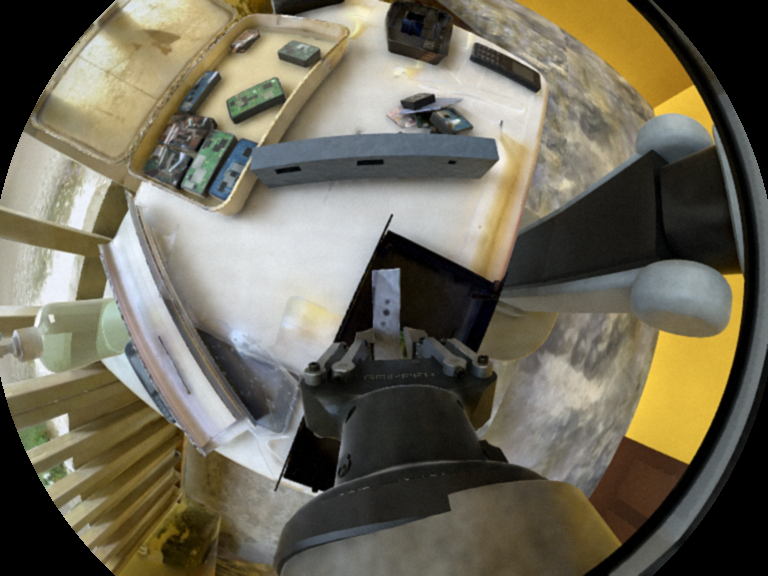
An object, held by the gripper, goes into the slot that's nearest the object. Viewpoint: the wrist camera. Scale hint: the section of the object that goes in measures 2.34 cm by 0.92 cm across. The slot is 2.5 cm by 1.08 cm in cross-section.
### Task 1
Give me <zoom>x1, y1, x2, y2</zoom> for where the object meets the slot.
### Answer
<zoom>210, 50, 520, 360</zoom>
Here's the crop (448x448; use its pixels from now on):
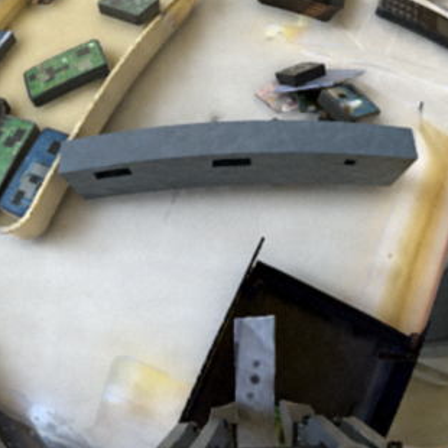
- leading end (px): (254, 316)
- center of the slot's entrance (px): (231, 162)
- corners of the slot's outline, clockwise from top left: (211, 159), (251, 157), (250, 165), (212, 167)
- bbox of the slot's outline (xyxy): [211, 157, 251, 167]
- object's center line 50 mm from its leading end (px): (258, 402)
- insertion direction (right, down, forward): [-0.06, -1.00, 0.01]
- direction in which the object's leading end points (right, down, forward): [-0.04, -0.99, -0.09]
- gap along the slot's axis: 100 mm
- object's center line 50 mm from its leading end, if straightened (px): (259, 404)
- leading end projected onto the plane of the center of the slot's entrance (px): (244, 157)
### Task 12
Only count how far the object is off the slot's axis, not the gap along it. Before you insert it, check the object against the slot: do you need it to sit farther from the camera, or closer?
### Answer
Farther
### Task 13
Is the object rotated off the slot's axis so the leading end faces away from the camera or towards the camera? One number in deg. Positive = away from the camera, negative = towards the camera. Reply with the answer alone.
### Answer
-6
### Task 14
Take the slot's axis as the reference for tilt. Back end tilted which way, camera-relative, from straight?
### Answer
Away from the camera.
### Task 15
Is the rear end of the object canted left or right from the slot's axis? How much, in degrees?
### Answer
left, 1°
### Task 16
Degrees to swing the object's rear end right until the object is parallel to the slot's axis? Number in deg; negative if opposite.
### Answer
1
